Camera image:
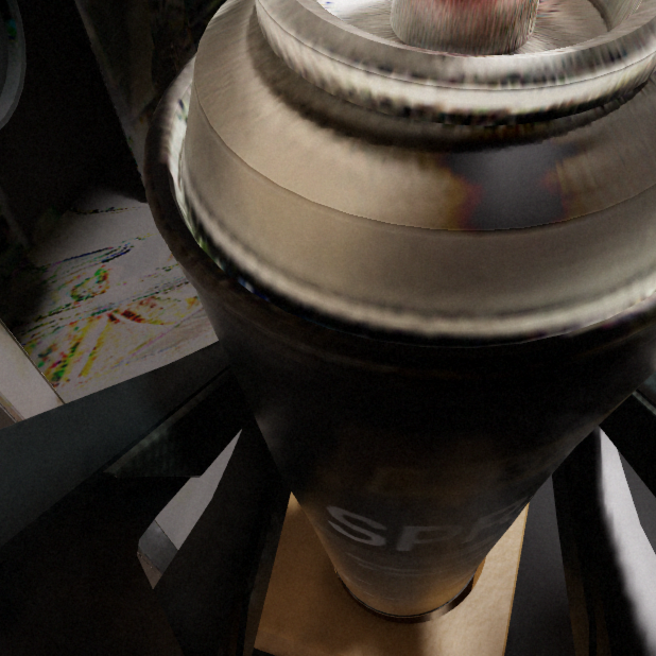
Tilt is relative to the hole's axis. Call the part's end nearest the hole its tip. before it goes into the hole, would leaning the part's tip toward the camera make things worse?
no
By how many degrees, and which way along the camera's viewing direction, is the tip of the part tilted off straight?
7° away from the camera
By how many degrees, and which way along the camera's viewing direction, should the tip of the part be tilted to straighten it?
7° toward the camera
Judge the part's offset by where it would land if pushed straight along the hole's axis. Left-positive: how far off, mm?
1 mm
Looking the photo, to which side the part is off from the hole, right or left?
Left
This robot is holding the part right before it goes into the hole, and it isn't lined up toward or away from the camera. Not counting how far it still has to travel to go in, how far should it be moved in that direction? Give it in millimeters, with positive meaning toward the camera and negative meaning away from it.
+1 mm
